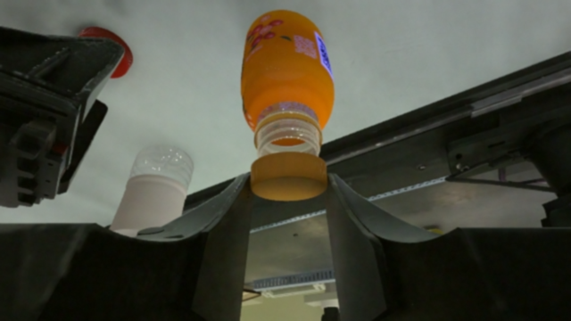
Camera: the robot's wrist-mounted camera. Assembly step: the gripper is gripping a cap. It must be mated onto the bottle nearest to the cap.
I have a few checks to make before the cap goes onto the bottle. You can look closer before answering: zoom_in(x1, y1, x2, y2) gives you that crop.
zoom_in(240, 90, 360, 210)
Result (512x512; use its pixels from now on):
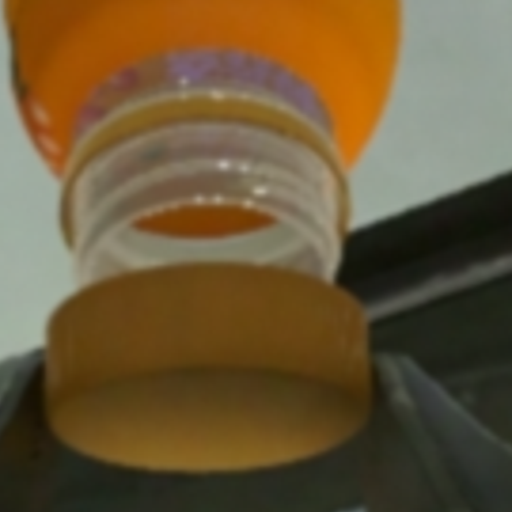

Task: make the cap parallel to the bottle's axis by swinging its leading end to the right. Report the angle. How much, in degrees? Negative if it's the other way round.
0

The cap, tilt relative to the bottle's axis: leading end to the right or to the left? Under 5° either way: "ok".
ok

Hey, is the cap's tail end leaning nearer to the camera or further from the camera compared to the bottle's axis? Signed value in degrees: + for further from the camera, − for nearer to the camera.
12

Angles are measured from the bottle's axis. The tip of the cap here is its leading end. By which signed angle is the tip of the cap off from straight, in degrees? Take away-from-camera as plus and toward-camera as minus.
-12°

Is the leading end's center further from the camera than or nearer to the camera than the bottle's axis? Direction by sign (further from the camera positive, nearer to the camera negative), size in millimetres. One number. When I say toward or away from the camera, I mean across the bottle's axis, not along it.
-2.2

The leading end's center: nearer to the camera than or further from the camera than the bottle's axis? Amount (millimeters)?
2.2 mm nearer

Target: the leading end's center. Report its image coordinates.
(206, 334)

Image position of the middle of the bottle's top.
(206, 285)

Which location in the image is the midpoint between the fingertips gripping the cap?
(207, 346)

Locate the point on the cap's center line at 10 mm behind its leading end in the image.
(208, 410)

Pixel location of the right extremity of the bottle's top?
(335, 282)

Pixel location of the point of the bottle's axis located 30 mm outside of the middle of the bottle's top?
(211, 489)

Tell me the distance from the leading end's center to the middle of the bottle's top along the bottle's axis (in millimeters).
9.6
